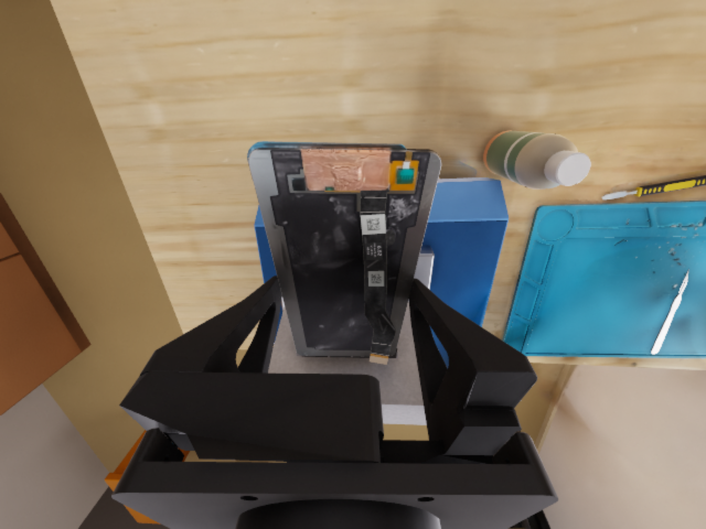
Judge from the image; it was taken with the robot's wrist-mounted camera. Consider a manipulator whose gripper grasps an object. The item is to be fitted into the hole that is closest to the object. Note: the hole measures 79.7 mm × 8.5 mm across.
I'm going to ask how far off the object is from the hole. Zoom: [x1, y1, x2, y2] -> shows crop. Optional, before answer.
[100, 80, 490, 470]
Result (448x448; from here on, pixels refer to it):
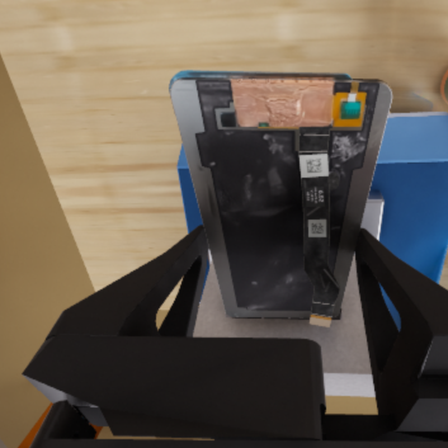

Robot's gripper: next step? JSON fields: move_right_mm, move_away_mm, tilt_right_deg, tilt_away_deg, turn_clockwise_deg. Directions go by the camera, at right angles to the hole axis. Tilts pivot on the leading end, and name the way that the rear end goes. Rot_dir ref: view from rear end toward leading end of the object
{"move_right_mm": 0.8, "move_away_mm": 4.6, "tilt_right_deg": -4, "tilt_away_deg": 1, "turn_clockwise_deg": 2}

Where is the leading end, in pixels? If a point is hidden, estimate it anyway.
(282, 316)

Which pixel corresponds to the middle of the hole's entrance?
(282, 313)

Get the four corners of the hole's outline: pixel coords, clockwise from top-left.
(226, 306), (341, 308), (342, 320), (224, 317)

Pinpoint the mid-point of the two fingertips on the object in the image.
(282, 235)

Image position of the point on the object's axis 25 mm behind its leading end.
(282, 296)

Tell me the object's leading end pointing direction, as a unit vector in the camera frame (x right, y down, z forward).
[-0.02, 0.71, 0.70]

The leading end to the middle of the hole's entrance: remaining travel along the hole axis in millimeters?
5 mm

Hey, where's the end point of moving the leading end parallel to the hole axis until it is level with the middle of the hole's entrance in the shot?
(282, 319)
